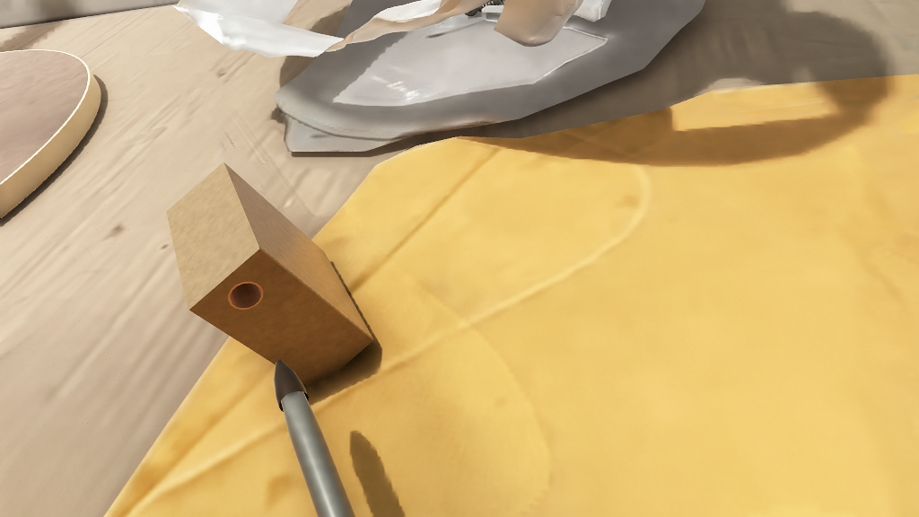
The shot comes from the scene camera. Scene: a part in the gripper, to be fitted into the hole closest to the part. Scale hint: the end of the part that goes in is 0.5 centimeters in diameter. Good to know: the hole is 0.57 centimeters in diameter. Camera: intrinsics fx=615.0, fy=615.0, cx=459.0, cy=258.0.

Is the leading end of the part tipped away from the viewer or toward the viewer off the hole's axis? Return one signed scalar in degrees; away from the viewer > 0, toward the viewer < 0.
-3
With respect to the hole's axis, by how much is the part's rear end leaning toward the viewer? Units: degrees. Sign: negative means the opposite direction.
-3
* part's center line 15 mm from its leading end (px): x=301, y=423
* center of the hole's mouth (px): x=245, y=295
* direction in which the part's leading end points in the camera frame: [-0.46, -0.55, 0.70]
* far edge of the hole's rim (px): x=249, y=307
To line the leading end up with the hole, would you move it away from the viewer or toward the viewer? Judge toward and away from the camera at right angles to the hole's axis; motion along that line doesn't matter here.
toward
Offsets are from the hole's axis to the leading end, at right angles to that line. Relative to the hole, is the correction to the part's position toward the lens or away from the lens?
Toward the lens
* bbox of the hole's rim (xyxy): [230, 283, 261, 307]
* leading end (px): x=279, y=362
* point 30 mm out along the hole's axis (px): x=283, y=404
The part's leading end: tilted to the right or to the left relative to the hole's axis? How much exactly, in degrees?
0°
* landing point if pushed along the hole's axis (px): x=263, y=320
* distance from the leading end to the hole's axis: 7.3 mm
